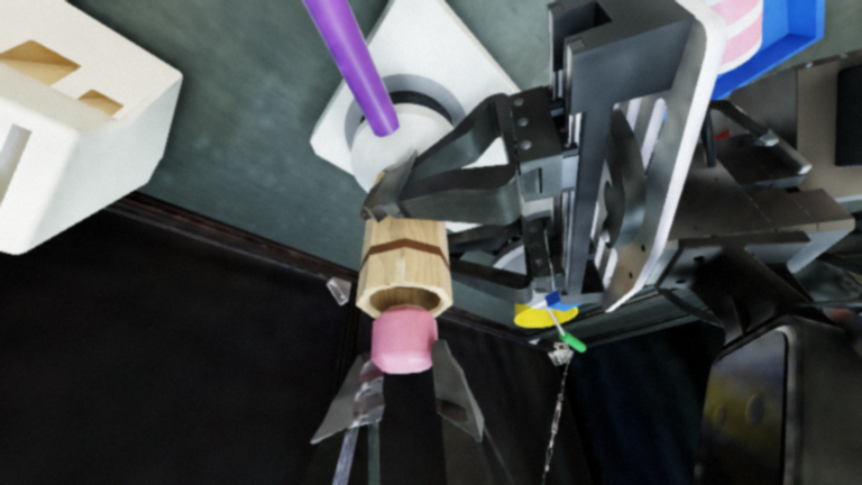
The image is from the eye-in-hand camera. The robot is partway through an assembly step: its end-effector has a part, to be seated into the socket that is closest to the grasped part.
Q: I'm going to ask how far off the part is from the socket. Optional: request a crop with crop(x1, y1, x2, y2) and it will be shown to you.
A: crop(330, 270, 460, 400)
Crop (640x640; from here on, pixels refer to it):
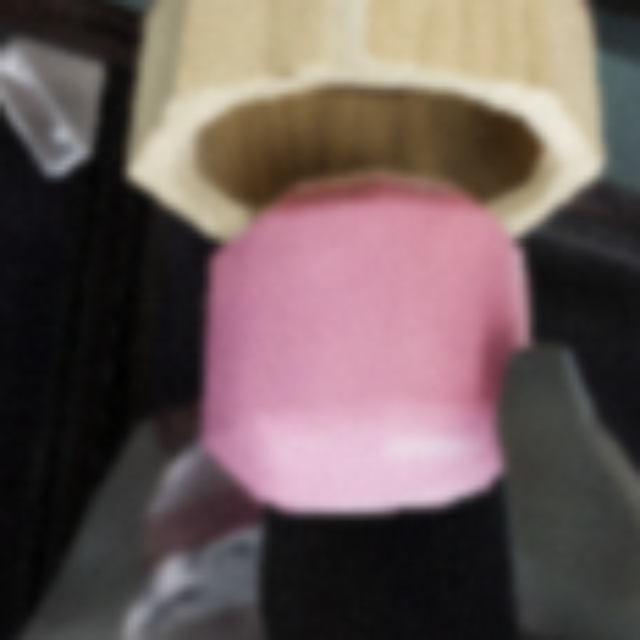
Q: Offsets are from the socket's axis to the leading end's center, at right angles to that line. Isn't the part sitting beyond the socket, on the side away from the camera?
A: Yes
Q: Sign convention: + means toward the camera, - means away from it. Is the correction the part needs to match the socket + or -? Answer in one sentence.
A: The correction is +.
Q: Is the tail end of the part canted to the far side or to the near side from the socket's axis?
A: Far side
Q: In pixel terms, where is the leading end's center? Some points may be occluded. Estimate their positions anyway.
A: (369, 209)
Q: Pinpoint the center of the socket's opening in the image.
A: (368, 173)
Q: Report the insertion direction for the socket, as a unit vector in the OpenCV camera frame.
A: [-0.04, -0.80, 0.60]
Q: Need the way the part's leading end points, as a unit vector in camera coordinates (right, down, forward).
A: [-0.06, -0.83, 0.55]
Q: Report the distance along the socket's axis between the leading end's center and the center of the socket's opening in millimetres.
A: 2.7 mm
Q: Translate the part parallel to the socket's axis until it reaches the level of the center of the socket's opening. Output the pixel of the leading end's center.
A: (369, 182)
